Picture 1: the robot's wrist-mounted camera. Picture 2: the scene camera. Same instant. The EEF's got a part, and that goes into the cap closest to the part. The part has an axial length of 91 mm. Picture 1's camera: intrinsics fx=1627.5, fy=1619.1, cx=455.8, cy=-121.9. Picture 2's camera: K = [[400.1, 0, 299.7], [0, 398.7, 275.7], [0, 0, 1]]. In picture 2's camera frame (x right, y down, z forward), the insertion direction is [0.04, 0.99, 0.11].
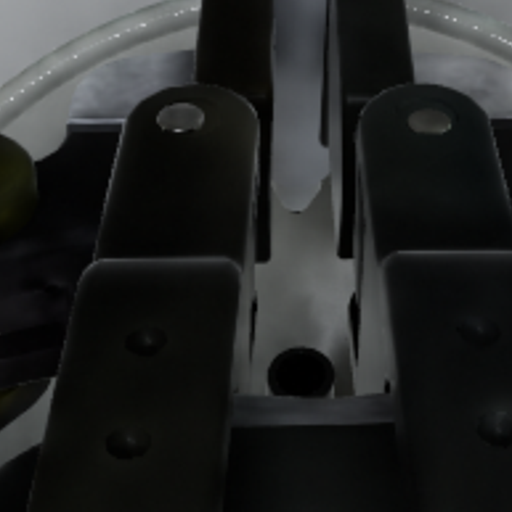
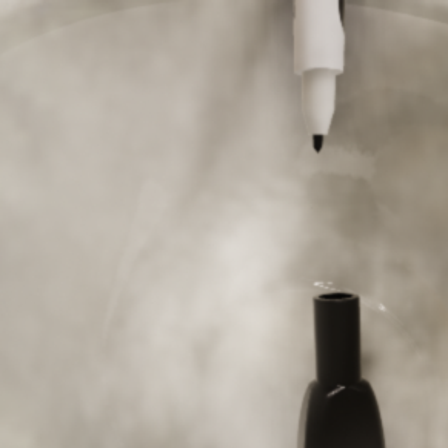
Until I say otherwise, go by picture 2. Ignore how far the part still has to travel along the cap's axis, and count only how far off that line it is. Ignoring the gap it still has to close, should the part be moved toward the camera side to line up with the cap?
Yes

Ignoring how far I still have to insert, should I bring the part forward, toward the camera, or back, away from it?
I should bring it forward.

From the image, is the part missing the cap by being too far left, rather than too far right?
Yes

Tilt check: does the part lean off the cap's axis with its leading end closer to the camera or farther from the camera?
farther

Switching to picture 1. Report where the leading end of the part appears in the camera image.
(295, 212)

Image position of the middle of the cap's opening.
(300, 374)

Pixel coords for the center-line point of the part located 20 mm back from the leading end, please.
(298, 138)

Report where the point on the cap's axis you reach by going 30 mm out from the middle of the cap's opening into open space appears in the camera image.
(305, 244)

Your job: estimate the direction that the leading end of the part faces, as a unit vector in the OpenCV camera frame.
[-0.09, 0.64, 0.76]

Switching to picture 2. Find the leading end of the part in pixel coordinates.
(317, 153)

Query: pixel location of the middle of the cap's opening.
(335, 296)

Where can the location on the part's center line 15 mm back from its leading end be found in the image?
(318, 77)

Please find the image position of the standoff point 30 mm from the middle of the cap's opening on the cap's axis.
(330, 152)

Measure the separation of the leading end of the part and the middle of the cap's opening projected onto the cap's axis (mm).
30.7

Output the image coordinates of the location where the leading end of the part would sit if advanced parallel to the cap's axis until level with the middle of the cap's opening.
(323, 293)

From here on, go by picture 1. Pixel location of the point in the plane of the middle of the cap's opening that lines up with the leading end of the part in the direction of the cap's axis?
(291, 345)

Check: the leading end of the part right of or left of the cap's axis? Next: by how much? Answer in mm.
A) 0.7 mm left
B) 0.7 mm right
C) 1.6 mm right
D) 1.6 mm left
D

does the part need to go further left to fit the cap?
no

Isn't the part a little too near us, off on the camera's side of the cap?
No
